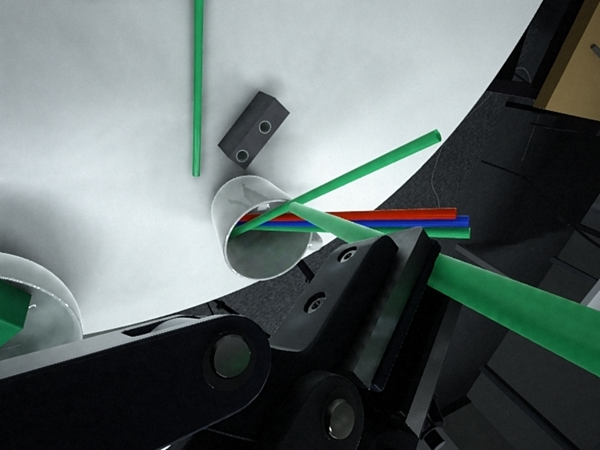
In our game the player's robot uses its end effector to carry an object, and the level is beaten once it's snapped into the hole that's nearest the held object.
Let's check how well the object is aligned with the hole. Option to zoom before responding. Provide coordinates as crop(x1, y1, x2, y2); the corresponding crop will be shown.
crop(200, 110, 340, 250)
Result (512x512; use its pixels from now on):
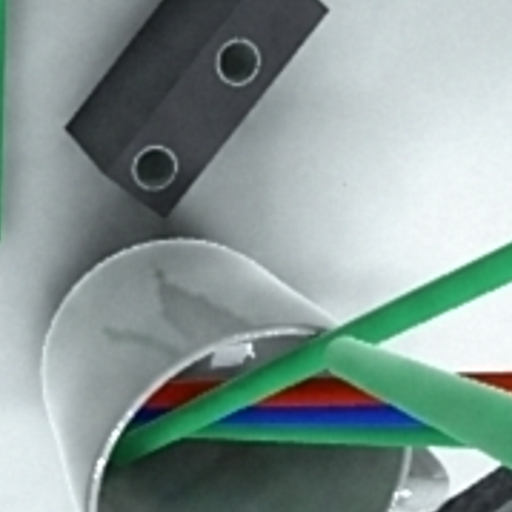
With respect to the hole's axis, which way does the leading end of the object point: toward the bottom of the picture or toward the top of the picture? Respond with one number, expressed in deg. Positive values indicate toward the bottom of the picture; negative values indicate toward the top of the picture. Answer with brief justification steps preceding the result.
Leading end at [343, 356]
50 mm back along its center line: [415, 388]
If it were straight, that would be at [478, 492]
The difference has a component of 103.8 px toward the top of the picture
At about 5.36 px/mm, that's 103.8 / 5.36 = 19.4 mm
Its tail end leans asin(19.4 / 50) = 23° that way, so its leading end points toward the bottom of the picture
Answer: 23
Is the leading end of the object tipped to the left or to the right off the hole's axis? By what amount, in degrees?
Right, 11°
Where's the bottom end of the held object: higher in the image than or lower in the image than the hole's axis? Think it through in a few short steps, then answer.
Leading end at [343, 356], hole at [155, 168]
Gap along the axis ≈ 112.9 mm
Pushed straight in, it lands at [162, 171]
Its miss has a component of 4.5 px toward the bottom of the picture
Scale that way ≈ 3.62 px/mm
Offset = 4.5 / 3.62 = 1.2 mm
Answer: Lower
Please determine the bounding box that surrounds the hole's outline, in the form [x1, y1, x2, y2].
[135, 148, 174, 187]
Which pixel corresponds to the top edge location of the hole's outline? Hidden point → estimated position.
[153, 148]
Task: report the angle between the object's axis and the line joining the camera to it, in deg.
14°
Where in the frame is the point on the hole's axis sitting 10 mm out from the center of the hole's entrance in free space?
[166, 180]
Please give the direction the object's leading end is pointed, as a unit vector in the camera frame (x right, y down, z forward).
[-0.24, -0.15, 0.96]
